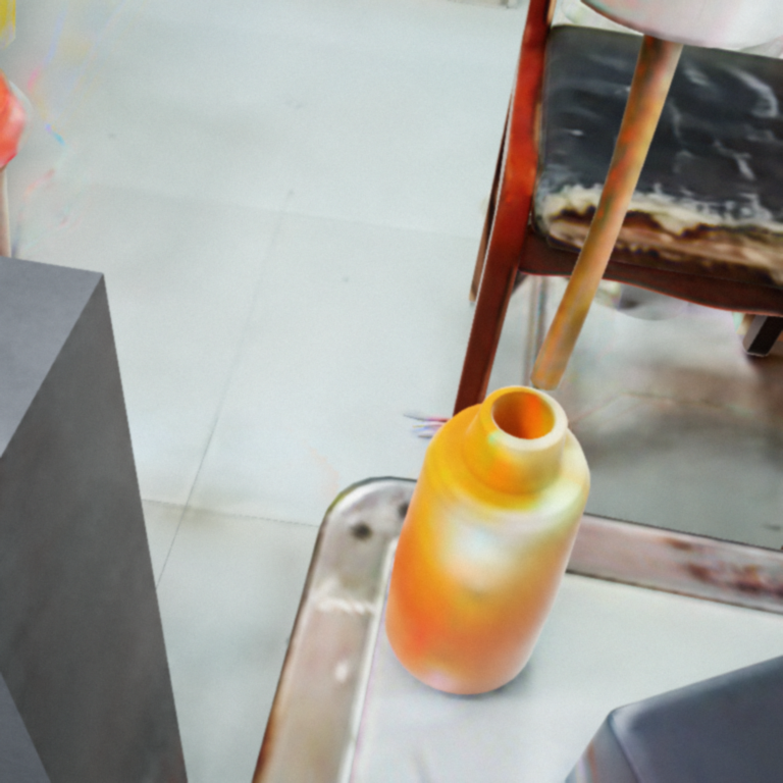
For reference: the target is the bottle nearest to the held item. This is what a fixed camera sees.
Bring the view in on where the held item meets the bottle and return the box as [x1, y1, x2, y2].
[400, 260, 610, 470]
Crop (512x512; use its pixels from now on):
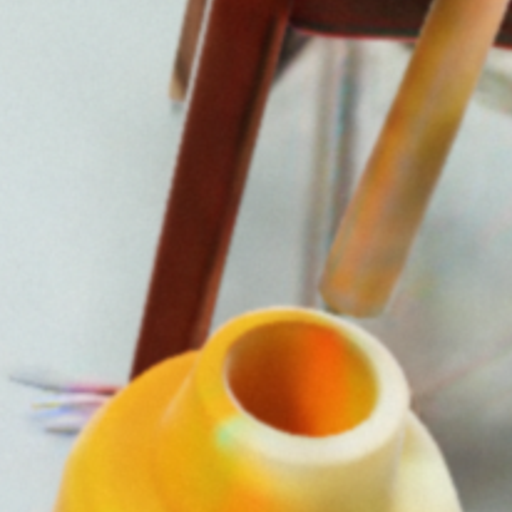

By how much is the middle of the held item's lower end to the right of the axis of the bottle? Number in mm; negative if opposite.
2.1

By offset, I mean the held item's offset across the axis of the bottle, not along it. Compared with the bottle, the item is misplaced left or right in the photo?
Right

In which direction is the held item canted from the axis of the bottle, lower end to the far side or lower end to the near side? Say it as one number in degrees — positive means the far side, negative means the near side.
0

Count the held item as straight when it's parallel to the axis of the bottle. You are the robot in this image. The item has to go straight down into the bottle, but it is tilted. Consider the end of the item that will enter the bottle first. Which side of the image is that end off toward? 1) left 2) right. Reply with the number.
1
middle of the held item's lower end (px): (352, 298)
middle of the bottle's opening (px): (302, 379)
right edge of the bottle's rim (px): (378, 402)
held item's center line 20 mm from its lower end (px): (410, 138)
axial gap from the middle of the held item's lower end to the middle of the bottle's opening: 12.6 mm
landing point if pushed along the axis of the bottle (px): (323, 390)
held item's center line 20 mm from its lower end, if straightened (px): (404, 135)
